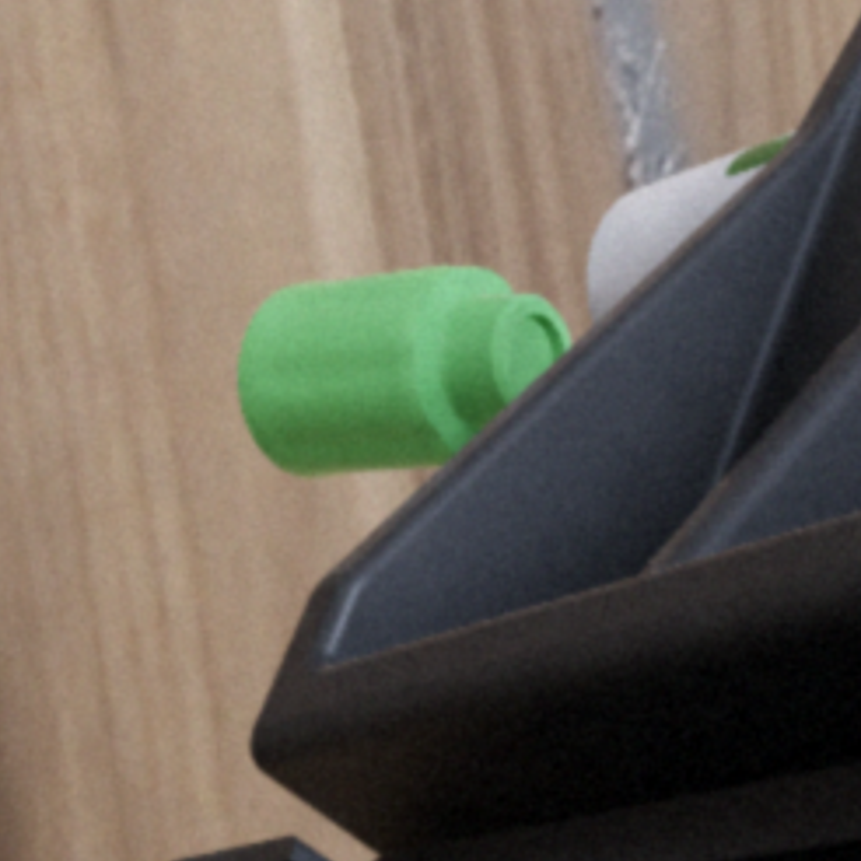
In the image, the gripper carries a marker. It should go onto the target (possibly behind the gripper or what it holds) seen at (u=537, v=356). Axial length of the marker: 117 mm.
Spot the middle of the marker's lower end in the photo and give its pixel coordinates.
(673, 301)
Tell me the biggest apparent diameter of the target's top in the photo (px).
130
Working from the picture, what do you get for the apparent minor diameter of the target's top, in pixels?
81
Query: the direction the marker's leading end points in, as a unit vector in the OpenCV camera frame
[-0.60, 0.33, 0.73]
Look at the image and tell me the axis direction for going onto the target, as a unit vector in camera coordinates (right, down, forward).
[-0.77, 0.20, 0.61]
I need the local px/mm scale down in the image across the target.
12.2
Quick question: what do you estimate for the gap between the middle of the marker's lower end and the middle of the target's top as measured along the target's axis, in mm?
23.4
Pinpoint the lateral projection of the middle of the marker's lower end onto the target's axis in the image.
(769, 333)
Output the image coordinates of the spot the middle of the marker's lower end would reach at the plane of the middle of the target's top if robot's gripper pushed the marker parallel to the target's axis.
(438, 327)
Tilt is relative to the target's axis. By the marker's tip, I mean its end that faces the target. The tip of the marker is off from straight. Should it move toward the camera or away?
toward
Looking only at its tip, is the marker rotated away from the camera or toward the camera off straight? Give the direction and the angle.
Away from the camera, 12.3°
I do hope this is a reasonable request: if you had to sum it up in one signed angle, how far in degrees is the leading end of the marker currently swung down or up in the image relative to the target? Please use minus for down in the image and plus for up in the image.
-6.9°
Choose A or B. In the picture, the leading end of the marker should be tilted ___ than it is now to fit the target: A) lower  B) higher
B
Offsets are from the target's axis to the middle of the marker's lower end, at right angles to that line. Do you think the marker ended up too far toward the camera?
Yes
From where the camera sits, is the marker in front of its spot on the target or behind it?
in front
